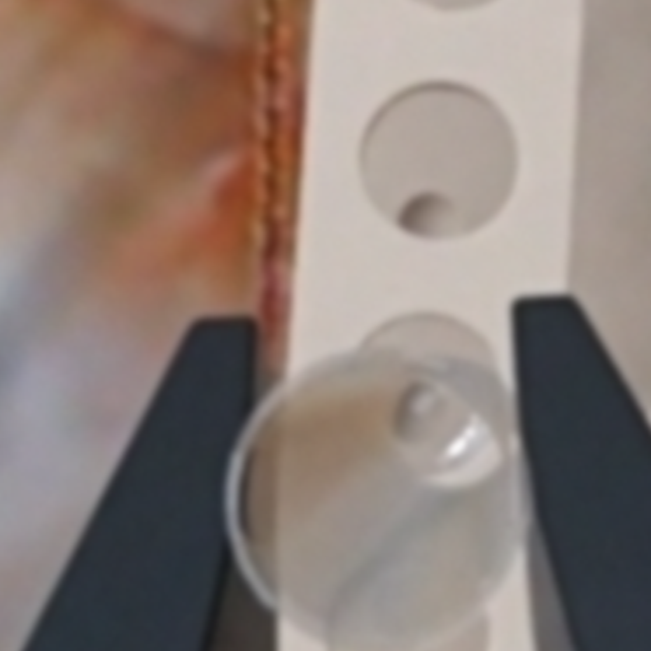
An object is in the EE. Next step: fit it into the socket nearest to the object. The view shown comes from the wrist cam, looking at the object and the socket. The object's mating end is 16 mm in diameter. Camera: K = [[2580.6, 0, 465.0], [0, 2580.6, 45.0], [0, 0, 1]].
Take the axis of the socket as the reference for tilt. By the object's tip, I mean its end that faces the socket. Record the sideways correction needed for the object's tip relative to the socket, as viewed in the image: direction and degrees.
Left, 3°
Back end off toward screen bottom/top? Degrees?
Toward screen bottom, 3°
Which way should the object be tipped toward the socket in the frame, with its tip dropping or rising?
dropping
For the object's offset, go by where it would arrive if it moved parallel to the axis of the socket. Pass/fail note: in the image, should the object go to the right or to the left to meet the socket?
To the left
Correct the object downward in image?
No
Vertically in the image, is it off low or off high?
Low
